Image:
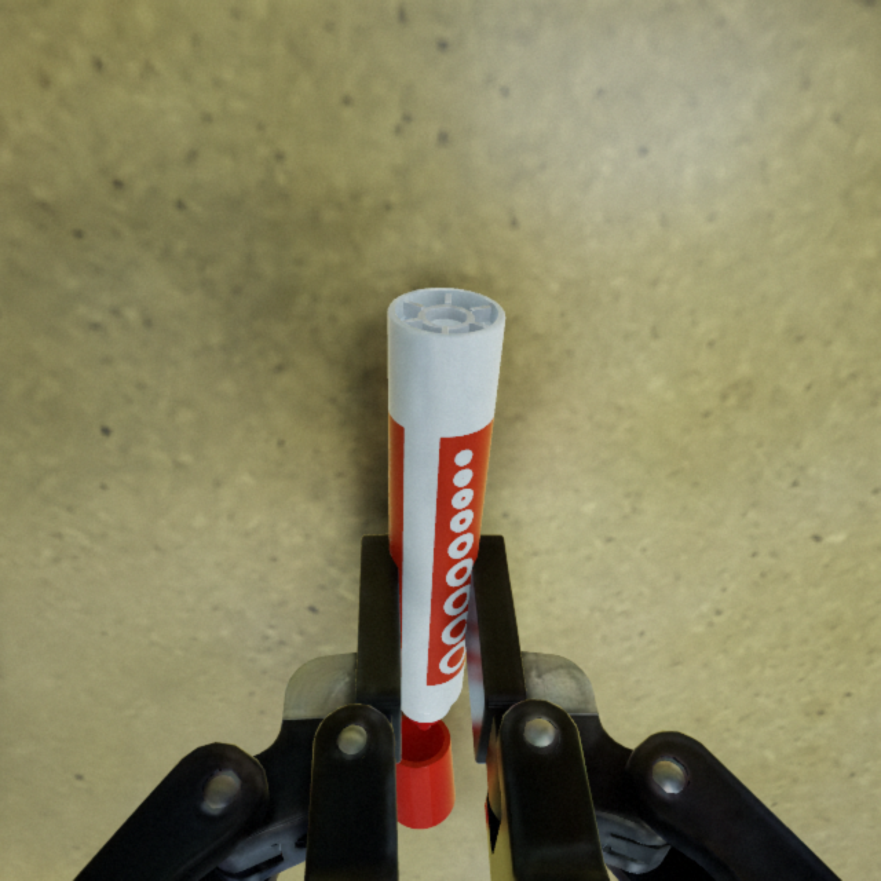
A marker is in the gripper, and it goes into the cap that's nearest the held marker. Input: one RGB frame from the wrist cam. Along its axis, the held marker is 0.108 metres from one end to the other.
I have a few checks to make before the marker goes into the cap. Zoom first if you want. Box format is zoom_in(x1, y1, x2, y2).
zoom_in(300, 560, 550, 810)
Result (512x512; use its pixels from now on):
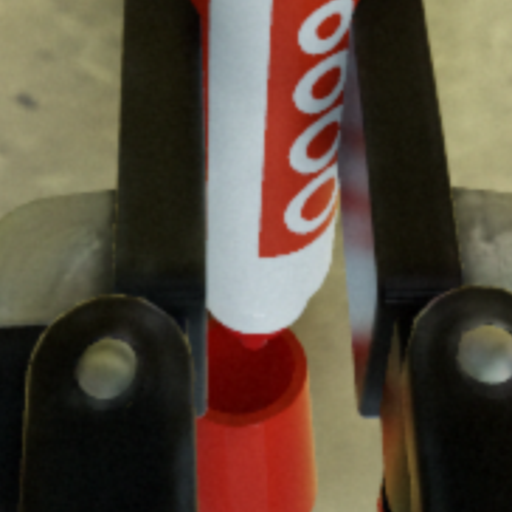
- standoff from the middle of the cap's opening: 9 mm
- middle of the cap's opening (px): (240, 366)
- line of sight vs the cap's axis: 38°
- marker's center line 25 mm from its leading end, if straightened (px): (244, 180)
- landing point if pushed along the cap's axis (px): (255, 385)
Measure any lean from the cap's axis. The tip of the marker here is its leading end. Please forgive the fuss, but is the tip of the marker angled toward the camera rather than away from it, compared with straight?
No
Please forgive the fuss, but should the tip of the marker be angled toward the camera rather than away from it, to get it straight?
Yes
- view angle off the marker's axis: 33°
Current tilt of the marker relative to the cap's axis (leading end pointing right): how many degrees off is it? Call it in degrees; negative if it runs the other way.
-4
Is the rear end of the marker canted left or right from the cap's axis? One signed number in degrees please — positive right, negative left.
4
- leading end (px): (253, 337)
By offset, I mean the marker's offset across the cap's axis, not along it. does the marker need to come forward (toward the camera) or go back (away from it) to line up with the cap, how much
back, 3 mm
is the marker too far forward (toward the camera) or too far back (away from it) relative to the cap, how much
too far forward, 3 mm
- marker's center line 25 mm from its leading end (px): (260, 199)
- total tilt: 7°
